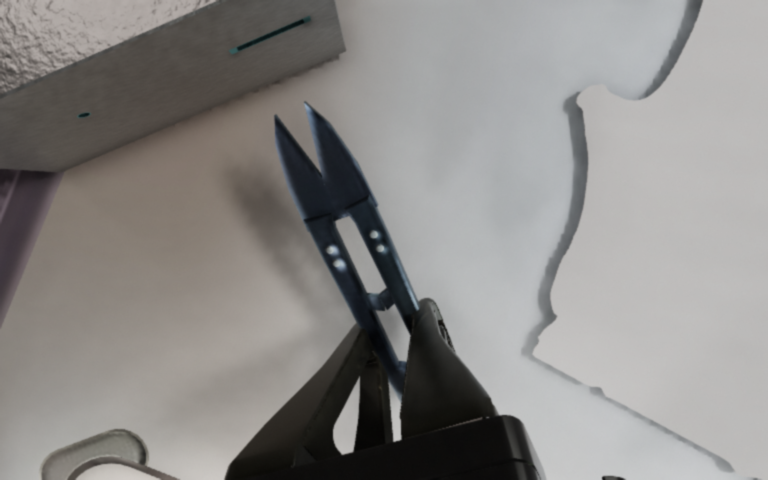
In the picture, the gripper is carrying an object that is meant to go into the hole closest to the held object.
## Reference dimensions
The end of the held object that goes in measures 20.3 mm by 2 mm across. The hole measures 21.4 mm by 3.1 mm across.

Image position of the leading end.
[289, 107]

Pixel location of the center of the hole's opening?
[270, 35]

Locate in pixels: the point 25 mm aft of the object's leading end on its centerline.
[327, 185]

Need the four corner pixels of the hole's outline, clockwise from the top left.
[235, 47], [302, 19], [304, 22], [238, 51]

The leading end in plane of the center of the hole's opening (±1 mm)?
No

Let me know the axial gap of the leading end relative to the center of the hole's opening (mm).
23

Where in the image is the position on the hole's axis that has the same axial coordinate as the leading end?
[300, 107]

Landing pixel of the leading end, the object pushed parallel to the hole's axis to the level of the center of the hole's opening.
[257, 32]

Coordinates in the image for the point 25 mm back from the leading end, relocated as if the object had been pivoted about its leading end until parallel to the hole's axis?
[323, 188]

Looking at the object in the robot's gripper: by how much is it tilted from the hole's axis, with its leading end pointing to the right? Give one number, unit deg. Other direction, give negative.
-3

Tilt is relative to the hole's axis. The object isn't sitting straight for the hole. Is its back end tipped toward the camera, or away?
Away

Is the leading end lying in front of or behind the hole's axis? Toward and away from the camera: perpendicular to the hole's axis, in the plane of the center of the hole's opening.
In front

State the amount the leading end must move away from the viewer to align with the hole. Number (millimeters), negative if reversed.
+5

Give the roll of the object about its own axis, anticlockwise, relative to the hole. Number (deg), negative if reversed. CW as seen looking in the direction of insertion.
+13

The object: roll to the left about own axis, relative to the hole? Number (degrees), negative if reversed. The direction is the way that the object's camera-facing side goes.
+13

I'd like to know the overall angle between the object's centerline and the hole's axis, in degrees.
14
